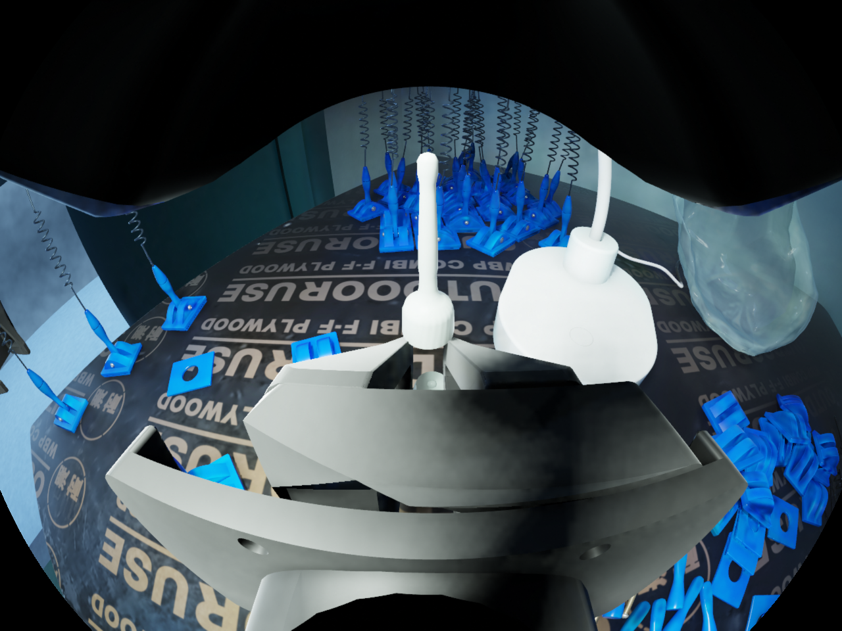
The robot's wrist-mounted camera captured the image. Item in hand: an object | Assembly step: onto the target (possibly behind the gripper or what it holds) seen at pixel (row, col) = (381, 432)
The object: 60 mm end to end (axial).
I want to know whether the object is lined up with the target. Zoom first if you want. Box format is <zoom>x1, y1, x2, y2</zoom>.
<zoom>360, 240, 530, 410</zoom>
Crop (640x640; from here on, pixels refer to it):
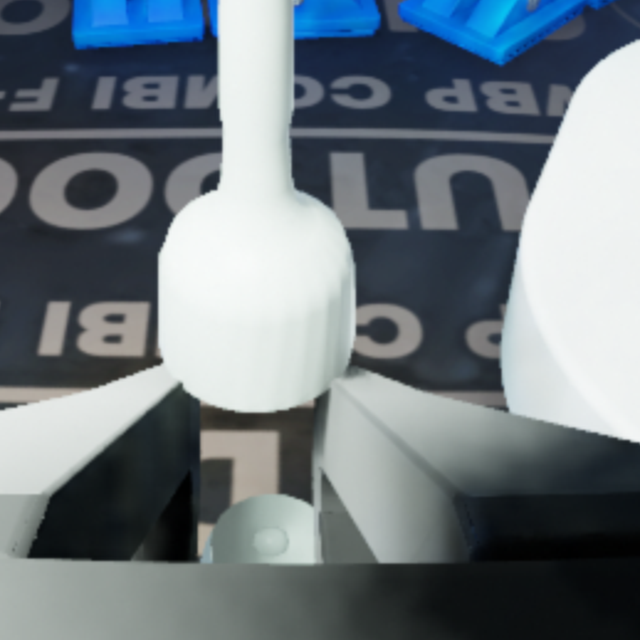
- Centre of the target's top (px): (271, 533)
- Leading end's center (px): (256, 340)
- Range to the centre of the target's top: 13.0 cm
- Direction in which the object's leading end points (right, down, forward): [0.01, 0.74, 0.68]
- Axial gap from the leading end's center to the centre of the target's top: 0.0280 m
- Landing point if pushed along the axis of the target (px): (256, 518)
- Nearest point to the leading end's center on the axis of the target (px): (274, 356)

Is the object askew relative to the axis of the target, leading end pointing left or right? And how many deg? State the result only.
0 degrees

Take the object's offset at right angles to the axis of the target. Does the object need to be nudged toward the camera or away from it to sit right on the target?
Toward it

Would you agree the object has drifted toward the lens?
No

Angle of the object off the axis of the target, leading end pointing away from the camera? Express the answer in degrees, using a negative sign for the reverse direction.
0
